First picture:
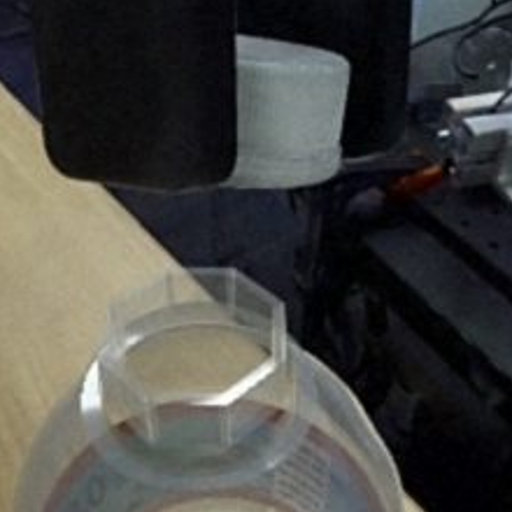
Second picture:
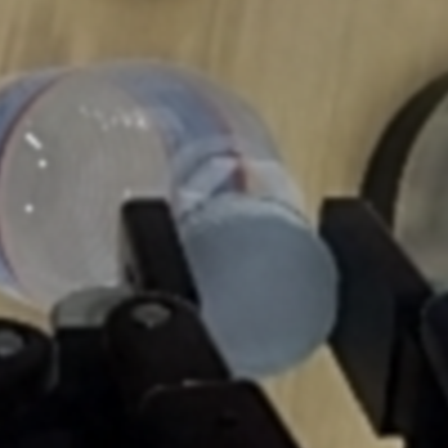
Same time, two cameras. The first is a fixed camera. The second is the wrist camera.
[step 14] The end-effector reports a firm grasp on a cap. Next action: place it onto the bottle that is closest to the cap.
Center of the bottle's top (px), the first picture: (193,328)
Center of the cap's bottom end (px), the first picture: (215,152)
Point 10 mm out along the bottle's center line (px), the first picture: (187,266)
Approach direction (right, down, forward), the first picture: [0.03, 0.72, 0.69]
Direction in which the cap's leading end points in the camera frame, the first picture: [-0.11, 0.90, 0.41]
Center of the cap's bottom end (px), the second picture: (238,276)
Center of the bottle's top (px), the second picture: (252,219)
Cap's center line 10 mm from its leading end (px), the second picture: (250,294)
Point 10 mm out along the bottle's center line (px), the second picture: (282,224)
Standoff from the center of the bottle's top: 15.6 mm
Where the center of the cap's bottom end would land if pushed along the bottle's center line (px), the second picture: (193,264)
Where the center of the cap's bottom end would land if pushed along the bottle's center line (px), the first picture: (219,252)
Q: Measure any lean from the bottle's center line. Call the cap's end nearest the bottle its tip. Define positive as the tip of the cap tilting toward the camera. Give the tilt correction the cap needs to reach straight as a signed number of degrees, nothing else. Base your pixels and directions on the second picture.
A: 17
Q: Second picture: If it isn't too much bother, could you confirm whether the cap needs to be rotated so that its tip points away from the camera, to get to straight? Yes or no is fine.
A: No
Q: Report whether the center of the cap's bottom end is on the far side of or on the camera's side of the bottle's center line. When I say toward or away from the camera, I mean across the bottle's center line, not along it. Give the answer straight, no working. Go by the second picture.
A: Camera's side
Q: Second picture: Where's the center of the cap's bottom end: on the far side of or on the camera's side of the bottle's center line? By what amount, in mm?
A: Camera's side, 10.1 mm
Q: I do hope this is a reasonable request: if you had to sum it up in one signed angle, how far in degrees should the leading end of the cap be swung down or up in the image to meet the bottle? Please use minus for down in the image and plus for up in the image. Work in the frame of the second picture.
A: -12°
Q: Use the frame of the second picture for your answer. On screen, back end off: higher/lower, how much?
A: Lower, 12°
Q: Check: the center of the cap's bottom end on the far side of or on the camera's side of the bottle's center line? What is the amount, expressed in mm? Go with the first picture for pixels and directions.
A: Far side, 13.8 mm
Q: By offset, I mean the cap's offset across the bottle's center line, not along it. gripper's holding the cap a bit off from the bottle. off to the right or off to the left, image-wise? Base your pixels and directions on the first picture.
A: to the right
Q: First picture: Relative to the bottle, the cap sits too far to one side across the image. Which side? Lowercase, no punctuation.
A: right
